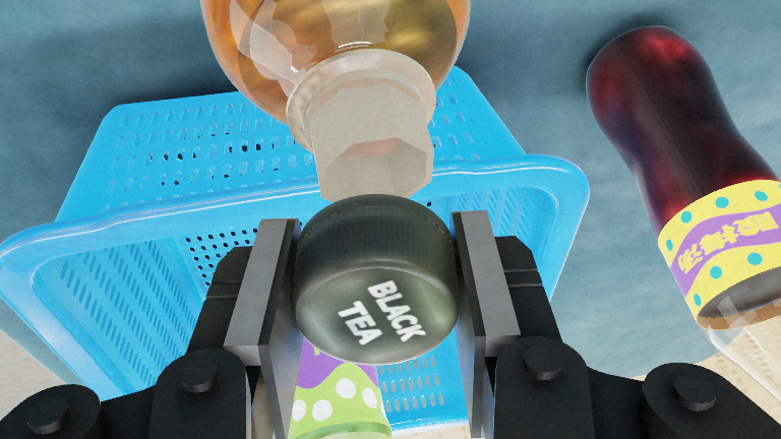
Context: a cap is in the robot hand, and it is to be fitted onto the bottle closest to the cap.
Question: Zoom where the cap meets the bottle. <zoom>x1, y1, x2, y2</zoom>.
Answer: <zoom>210, 60, 530, 380</zoom>
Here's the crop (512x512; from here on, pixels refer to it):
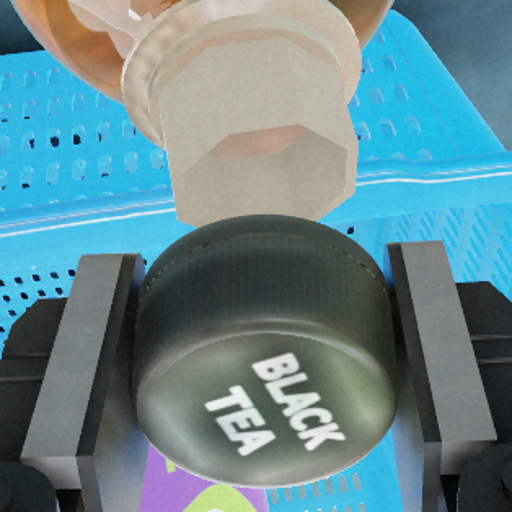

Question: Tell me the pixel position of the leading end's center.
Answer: (264, 308)

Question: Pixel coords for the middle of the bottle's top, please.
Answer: (266, 183)

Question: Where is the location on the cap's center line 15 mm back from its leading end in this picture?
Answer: (266, 404)

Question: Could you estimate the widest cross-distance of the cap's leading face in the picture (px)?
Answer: 251 px

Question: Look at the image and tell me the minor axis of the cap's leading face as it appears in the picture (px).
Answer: 179 px

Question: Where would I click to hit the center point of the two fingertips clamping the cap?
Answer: (266, 341)

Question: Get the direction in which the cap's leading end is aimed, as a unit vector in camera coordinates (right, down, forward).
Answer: [-0.03, -0.67, 0.75]

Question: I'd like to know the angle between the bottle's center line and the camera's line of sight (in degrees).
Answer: 52°

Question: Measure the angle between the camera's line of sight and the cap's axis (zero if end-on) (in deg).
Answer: 45°

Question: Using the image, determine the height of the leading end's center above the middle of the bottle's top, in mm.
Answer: 15.0 mm

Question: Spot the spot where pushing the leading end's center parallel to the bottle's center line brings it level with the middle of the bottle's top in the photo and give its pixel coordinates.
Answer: (243, 210)

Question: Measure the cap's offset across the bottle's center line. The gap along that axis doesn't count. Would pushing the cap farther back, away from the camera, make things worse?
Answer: Yes

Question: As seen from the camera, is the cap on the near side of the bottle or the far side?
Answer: far

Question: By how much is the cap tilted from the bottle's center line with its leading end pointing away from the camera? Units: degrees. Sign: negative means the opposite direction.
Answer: 14

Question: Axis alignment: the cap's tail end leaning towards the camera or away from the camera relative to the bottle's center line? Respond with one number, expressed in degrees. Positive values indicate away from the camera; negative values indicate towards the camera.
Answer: -14
